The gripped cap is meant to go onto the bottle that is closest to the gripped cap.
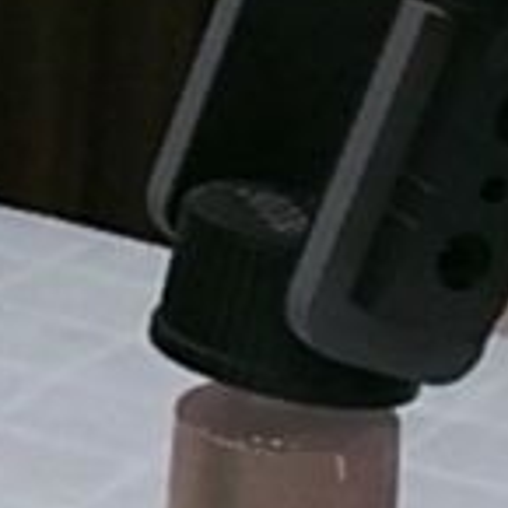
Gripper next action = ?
Swing the gripped cap's back end 8.1° to the left and 4.6° nearer to the camera, pivoting on its bottom. Move the gripped cap 1 mm to the right and 2 mm nearer to the camera. Then guide it straight on.
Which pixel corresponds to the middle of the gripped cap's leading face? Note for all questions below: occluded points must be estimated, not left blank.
(283, 363)
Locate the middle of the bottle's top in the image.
(287, 415)
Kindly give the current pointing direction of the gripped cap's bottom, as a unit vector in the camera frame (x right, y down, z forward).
[-0.21, 0.94, 0.26]
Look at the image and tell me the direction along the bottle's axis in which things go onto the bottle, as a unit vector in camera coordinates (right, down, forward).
[-0.07, 0.94, 0.34]
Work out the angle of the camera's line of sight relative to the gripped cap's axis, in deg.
74.8°
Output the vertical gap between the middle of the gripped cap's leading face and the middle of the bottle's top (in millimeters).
5 mm
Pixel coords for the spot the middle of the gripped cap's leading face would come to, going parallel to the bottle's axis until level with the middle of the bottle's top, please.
(280, 408)
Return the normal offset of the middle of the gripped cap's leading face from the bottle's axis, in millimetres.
2 mm
